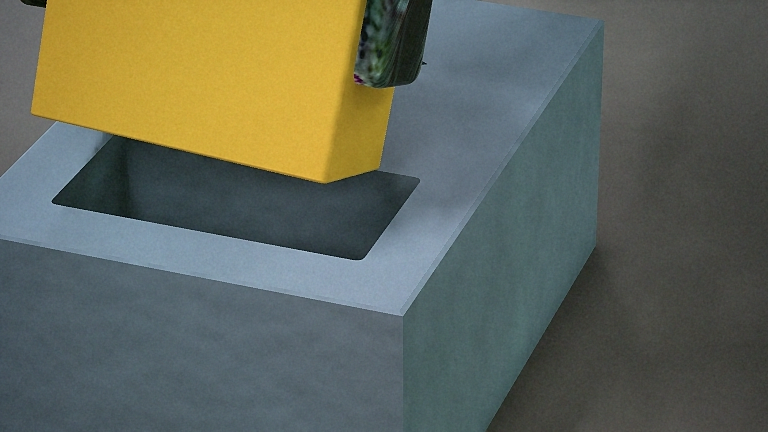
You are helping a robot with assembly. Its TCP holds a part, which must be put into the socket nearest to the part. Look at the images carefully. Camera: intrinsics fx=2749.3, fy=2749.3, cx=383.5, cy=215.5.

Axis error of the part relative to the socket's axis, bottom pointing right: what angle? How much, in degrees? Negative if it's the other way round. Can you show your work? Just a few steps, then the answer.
Bottom at (206, 142)
20 mm back along its center line: (223, 41)
If it were straight, that would be at (202, 49)
The difference has a component of 21.2 px right
At about 5.22 px/mm, that's 21.2 / 5.22 = 4.1 mm
Its top leans asin(4.1 / 20) = 12° that way, so its bottom points left
Answer: -12

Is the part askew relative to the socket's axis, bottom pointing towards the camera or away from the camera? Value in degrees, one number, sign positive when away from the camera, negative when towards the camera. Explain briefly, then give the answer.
If it were straight, the part would be seen about 62° from end-on
It's seen about 81° from end-on
Its top leans 81 - 62 = 19° away from the camera, so its bottom points towards the camera
Answer: -19

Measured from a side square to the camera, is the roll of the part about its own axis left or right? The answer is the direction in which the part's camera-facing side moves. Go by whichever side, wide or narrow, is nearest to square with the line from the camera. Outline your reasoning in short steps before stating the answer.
Across its bottom, its midline runs from (63, 108) to (353, 176)
Square to the camera, that would run from (47, 115) to (363, 168)
So it's rolled about 22° left
Answer: left

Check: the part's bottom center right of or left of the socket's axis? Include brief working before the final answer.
Bottom at (206, 142), socket at (237, 190)
Gap along the axis ≈ 10.4 mm
Pushed straight in, it lands at (208, 188)
Its miss has a component of 28.6 px left
Scale that way ≈ 5.11 px/mm
Offset = 28.6 / 5.11 = 5.6 mm
Answer: left

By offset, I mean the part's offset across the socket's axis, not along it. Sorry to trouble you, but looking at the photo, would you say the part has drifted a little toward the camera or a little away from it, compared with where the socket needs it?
away

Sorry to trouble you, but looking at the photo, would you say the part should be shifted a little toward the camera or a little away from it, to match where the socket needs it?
toward

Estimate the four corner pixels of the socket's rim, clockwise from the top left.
(122, 125), (422, 178), (361, 261), (48, 203)
